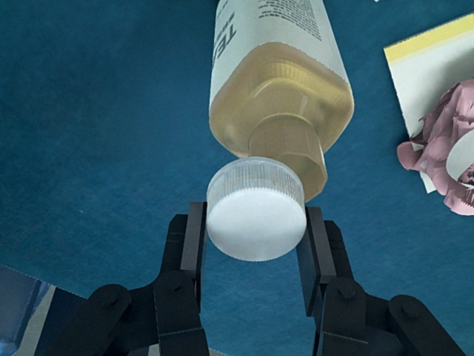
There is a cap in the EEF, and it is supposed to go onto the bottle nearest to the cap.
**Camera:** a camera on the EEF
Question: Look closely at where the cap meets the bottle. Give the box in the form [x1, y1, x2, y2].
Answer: [160, 60, 390, 290]
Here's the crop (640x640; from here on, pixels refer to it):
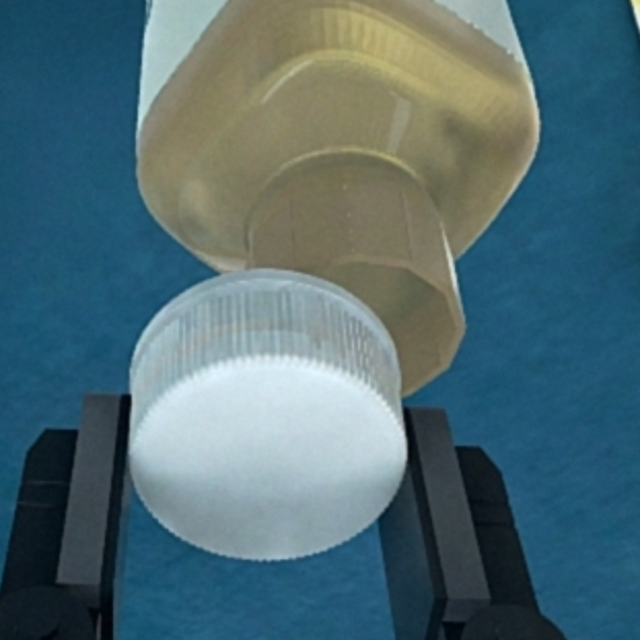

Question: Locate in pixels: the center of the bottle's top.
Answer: (355, 335)

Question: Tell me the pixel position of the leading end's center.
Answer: (263, 379)

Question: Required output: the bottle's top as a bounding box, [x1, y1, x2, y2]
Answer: [247, 254, 464, 407]

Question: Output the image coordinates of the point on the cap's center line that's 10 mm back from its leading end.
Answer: (265, 426)

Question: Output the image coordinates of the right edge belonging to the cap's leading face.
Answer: (398, 368)

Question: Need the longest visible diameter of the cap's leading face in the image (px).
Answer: 268

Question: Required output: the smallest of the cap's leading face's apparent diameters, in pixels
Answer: 209

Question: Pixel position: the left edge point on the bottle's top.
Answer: (246, 343)

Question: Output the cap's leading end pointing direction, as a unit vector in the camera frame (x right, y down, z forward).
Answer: [0.01, -0.59, 0.80]

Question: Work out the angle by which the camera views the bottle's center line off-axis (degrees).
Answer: 46

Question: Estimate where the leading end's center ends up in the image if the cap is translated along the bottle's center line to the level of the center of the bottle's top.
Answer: (262, 331)

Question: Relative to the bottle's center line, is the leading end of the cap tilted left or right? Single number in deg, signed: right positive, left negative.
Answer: -1

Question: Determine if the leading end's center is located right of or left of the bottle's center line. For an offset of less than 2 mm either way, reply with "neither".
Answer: left

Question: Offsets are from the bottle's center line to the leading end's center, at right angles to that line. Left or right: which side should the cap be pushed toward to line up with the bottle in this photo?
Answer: right

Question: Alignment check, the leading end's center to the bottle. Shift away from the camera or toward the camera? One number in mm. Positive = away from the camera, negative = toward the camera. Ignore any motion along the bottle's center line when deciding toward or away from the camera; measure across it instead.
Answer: 2.4

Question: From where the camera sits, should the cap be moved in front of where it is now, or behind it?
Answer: behind

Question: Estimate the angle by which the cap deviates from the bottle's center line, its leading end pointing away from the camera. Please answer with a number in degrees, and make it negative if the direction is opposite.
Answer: 9

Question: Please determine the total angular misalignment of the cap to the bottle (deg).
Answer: 9
